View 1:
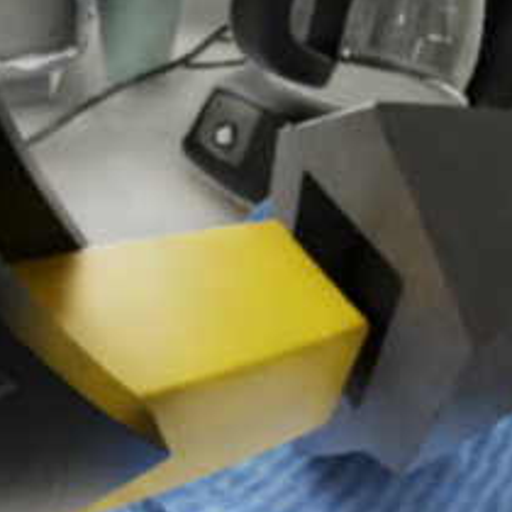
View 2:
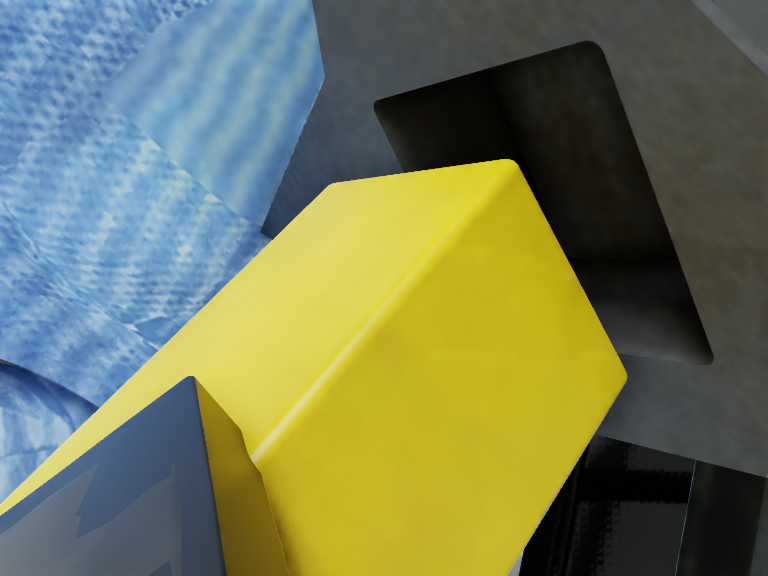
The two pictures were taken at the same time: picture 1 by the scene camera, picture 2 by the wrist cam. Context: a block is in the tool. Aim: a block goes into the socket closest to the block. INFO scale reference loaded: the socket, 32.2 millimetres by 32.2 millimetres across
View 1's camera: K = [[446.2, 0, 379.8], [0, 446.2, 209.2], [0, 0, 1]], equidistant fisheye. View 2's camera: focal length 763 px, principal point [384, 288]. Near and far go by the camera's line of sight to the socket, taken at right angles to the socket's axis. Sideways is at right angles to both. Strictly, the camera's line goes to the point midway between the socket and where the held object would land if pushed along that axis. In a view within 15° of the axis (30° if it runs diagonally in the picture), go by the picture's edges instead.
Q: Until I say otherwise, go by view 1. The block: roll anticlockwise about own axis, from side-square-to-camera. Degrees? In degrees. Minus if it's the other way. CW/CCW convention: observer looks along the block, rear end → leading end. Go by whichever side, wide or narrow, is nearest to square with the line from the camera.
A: 35
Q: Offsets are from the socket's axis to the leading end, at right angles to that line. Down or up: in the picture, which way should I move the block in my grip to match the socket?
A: up
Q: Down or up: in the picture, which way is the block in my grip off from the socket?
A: down
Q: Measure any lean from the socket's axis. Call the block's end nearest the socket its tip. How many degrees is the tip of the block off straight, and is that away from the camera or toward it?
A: 9°, away from the camera
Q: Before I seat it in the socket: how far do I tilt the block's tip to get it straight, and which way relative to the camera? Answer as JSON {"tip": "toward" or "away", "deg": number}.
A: {"tip": "toward", "deg": 9}
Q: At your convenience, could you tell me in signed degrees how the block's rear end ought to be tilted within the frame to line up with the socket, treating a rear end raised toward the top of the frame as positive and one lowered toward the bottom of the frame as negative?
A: +3°
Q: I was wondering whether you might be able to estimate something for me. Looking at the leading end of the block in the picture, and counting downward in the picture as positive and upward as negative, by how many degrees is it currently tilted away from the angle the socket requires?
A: -3°
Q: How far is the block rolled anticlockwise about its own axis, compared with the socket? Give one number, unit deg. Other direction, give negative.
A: -2
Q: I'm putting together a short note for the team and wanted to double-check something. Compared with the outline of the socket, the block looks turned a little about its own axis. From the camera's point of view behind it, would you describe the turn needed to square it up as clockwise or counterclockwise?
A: Counterclockwise
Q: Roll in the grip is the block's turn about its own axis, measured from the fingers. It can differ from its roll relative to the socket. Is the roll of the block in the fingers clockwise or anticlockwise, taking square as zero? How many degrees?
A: 2° clockwise
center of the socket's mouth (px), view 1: [329, 292]
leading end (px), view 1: [301, 324]
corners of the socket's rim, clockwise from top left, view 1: [303, 166], [405, 280], [357, 414], [283, 297]
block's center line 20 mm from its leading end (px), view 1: [193, 357]
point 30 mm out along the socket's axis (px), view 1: [157, 327]
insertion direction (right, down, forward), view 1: [0.82, -0.11, 0.57]
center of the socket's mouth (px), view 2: [526, 221]
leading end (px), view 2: [473, 272]
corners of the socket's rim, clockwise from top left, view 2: [369, 102], [598, 36], [717, 367], [482, 334]
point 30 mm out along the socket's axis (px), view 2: [308, 404]
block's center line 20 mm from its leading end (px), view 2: [357, 415]
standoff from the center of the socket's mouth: 5.9 mm
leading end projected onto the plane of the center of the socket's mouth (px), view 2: [509, 242]
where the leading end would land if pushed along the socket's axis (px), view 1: [332, 316]
